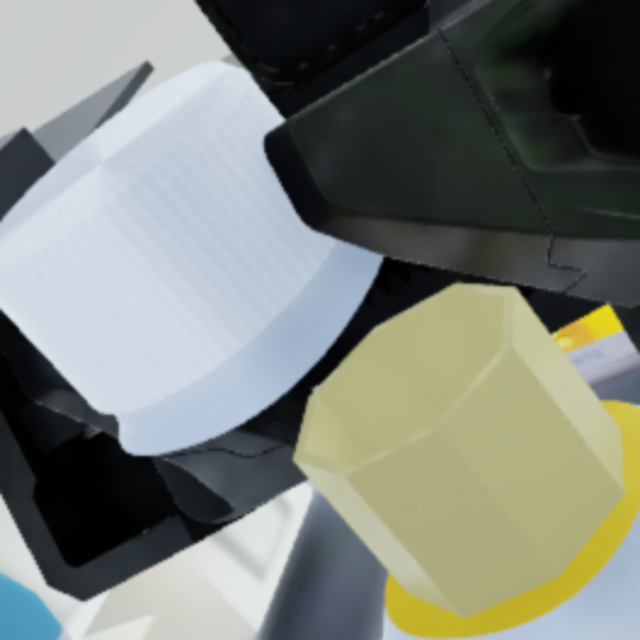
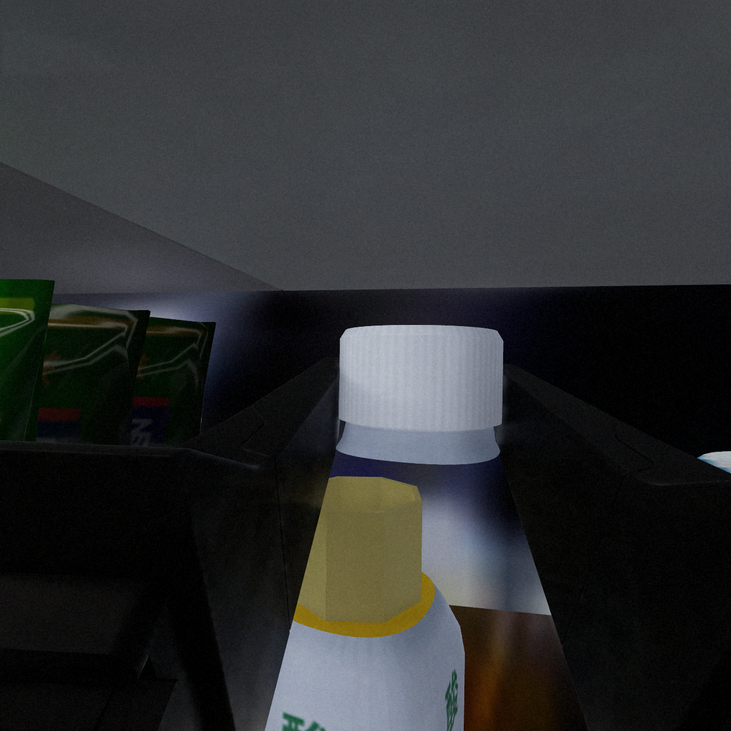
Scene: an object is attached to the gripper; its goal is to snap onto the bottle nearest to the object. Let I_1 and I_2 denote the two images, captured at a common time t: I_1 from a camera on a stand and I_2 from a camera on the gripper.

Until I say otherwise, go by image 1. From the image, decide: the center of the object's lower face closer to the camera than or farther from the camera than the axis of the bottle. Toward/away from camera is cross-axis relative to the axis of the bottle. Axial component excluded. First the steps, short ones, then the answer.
Image 1: lower end at (250,336), bottle at (403,374)
Image 2: lower end at (417,446), bottle at (358,492)
Let g be the gap along the axis, d the offset away from image 1's camera, and s the offset to the right in image 1
s ≈ -10.5 mm
In image 1 it looks 14.3 mm out along the axis: 0.91 g + 0.42 d + 0.01 s = 14.3
In image 2 it looks 10.1 mm out along the axis: 0.96 g - 0.25 d - 0.12 s = 10.1
Solving: g = 11.6 mm, d = 9.2 mm
Answer: farther
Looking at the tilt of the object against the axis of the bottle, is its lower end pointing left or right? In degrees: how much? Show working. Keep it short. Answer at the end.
Lower end at (250,336)
20 mm back along its center line: (139,206)
If it were straight, that would be at (140,205)
The difference has a component of 1.9 px left
At about 9.15 px/mm, that's 1.9 / 9.15 = 0.2 mm
Its tail end leans asin(0.2 / 20) = 1° that way, so its lower end points right
Answer: right, 1°
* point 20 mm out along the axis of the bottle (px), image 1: (296,241)
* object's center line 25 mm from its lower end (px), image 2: (420,338)
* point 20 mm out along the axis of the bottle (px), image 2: (359,408)
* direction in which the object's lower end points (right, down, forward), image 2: [-0.02, 1.00, 0.00]
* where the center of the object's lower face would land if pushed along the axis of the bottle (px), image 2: (417,497)
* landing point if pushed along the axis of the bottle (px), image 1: (311,407)
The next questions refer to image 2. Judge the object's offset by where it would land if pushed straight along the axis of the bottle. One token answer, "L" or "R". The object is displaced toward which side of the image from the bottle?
R
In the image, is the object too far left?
No
